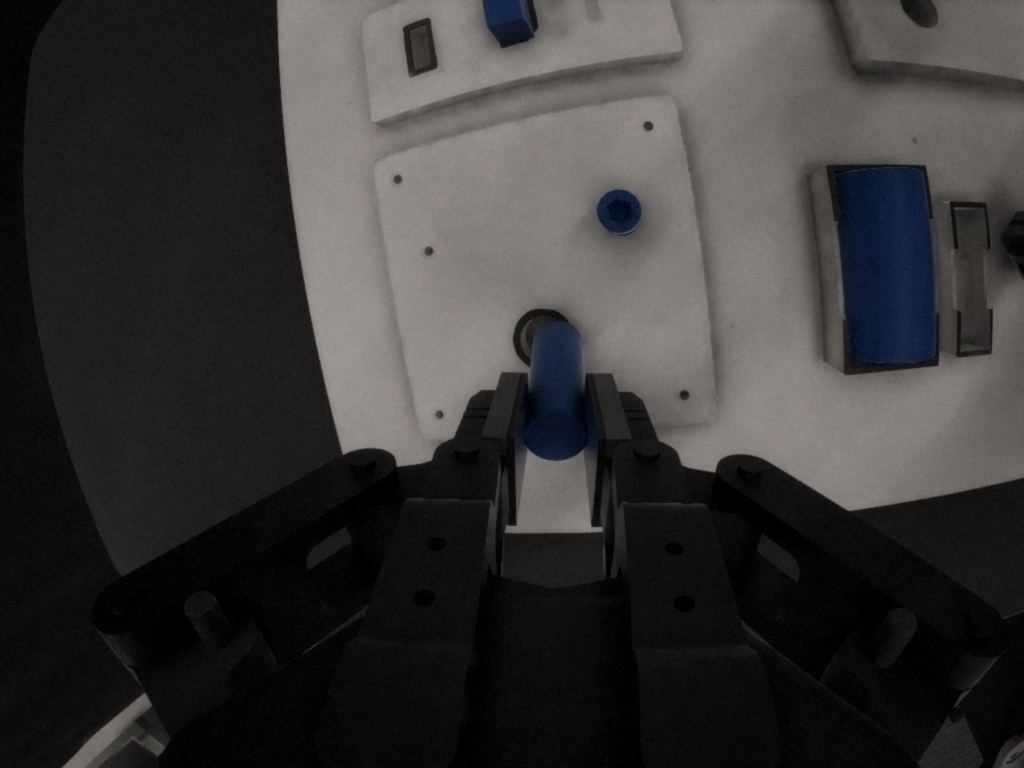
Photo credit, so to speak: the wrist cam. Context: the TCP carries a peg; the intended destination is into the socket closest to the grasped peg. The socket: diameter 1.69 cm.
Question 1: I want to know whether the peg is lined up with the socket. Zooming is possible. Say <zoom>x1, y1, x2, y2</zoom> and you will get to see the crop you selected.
<zoom>480, 280, 680, 480</zoom>
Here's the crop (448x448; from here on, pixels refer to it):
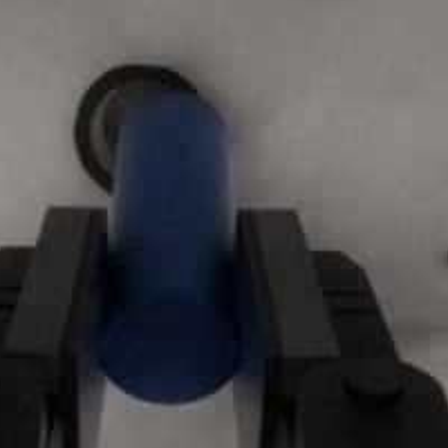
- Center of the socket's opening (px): (144, 135)
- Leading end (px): (173, 139)
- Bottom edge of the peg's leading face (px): (172, 186)
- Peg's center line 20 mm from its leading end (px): (172, 209)
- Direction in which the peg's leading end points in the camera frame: [0.09, -0.54, 0.84]
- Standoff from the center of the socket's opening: 4.1 mm
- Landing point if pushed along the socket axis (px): (178, 134)
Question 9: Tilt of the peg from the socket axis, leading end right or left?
Left
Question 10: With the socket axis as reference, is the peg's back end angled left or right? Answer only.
Right
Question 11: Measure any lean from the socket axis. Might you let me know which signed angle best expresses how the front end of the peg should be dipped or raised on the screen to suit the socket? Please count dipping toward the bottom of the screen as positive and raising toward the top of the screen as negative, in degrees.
+17°
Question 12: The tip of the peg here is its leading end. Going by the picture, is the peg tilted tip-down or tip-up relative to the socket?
tip-up
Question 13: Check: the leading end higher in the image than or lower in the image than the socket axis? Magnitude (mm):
0.5 mm higher
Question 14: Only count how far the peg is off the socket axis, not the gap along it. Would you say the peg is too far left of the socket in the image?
No
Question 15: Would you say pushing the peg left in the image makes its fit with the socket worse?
No
